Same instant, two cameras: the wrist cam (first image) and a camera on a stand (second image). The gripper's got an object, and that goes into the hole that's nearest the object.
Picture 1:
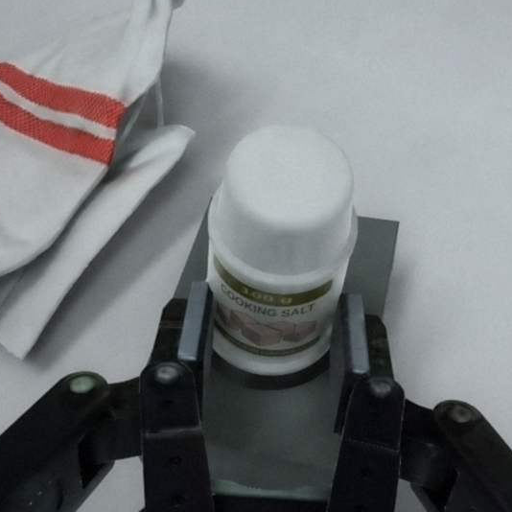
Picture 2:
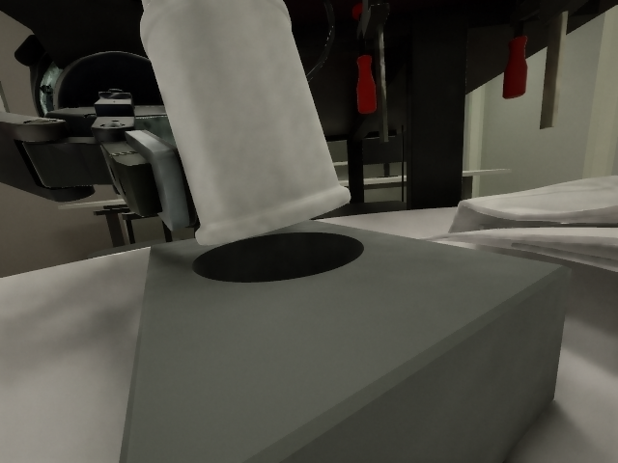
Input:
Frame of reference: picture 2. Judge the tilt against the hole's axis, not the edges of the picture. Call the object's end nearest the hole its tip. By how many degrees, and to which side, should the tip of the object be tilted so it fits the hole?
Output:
11° to the left
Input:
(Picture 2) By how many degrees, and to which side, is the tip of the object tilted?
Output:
11° to the right
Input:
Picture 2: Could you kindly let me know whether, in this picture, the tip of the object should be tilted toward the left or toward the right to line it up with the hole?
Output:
The tip should be tilted toward the left.
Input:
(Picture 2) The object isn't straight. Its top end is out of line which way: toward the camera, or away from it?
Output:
away
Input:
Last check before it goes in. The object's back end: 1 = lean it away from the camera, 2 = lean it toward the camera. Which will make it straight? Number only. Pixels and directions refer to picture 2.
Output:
2
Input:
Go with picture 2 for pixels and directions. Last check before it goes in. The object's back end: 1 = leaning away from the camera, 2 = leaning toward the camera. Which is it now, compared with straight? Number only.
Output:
1
